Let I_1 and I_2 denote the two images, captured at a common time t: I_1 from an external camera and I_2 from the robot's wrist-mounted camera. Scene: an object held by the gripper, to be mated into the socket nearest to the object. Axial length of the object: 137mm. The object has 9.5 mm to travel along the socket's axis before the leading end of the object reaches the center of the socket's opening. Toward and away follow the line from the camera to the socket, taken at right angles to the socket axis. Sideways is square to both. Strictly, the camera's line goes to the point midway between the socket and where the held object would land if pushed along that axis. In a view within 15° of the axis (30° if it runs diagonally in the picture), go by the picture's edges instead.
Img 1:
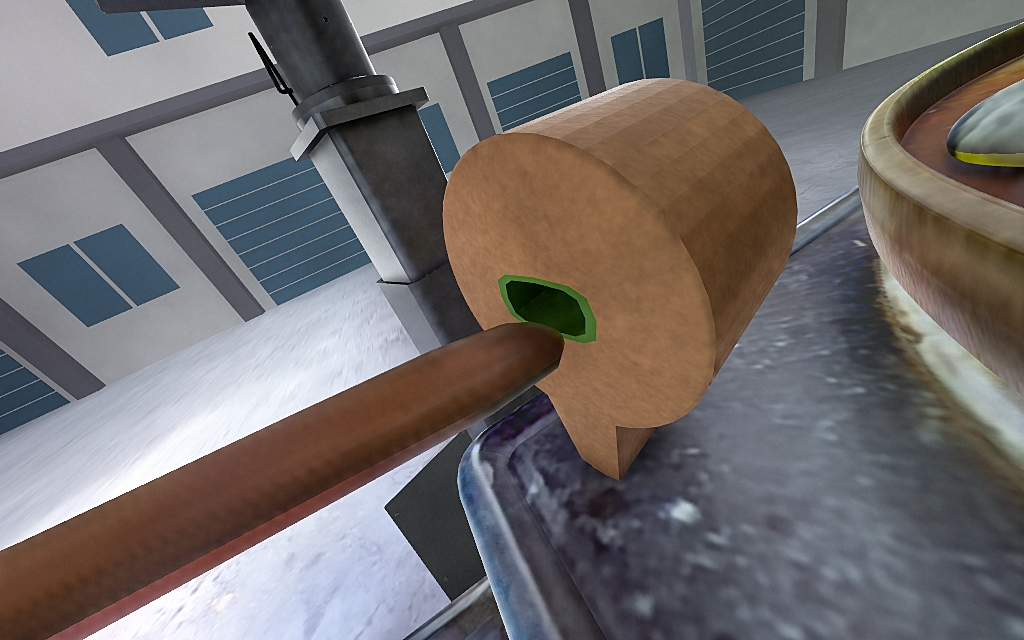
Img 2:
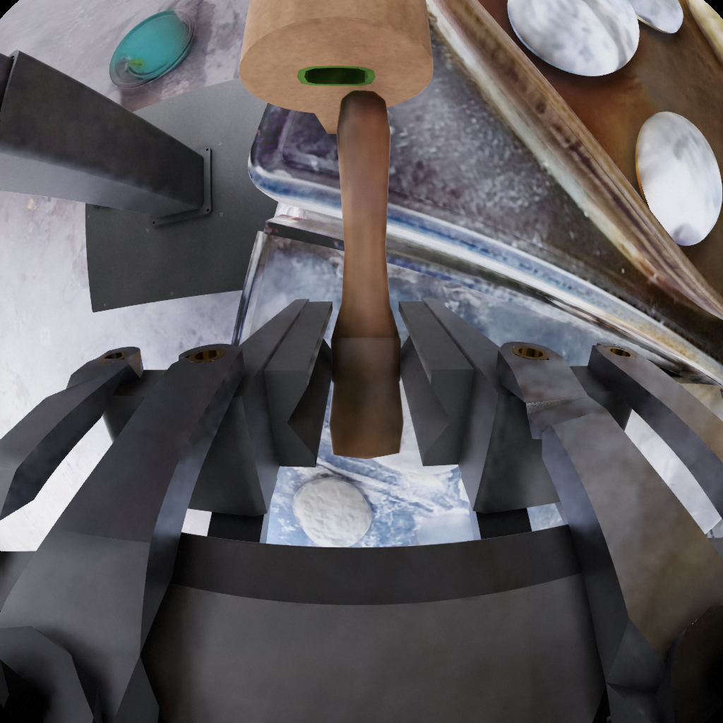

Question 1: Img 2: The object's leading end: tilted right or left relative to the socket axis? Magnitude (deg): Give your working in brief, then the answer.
Leading end at (363,92)
50 mm back along its center line: (364,196)
If it were straight, that would be at (364,207)
The difference has a component of 1.0 px left
At about 2.82 px/mm, that's 1.0 / 2.82 = 0.4 mm
Its tail end leans asin(0.4 / 50) = 0° that way
So: 0°
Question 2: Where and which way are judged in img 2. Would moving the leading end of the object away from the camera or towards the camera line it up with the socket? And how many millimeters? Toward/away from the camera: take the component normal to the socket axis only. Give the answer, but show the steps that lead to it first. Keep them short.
Img 2: leading end at (363,92), socket at (336,76)
Img 1: leading end at (547,334), socket at (542,307)
Let g be the gap along the axis, d the offset away from img 2's camera, and s the offset to the right in img 2
s ≈ 10.6 mm
In img 2 it looks 7.1 mm out along the axis: 0.84 g + 0.54 d - 0.02 s = 7.1
In img 1 it looks 5.0 mm across the axis (down is positive): 0.83 d + 0.56 s = 5.0
Solving: g = 9.4 mm, d = -1.1 mm
So: Away, 1.1 mm
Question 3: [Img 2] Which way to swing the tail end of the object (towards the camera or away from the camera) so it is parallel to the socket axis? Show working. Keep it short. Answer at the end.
If it were straight, the object would be seen about 60° from end-on
It's seen about 46° from end-on
Its tail end leans 60 - 46 = 14° towards the camera, so its leading end points away from the camera
So: Away
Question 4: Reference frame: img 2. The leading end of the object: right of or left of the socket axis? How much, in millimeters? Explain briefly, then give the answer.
Leading end at (363,92), socket at (336,76)
Gap along the axis ≈ 9.5 mm
Pushed straight in, it lands at (362,74)
Its miss has a component of 26.6 px right
Scale that way ≈ 2.5 px/mm
Offset = 26.6 / 2.5 = 10.6 mm
So: Right, 10.6 mm
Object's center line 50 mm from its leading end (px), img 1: (266,476)
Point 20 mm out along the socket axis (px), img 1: (483,355)
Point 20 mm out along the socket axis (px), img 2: (335,115)
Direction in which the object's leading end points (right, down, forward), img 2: [-0.01, -1.00, -0.01]
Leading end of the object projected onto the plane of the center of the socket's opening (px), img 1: (575,309)
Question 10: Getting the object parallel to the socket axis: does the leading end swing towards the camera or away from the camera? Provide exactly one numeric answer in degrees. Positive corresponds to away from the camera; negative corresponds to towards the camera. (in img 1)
-8
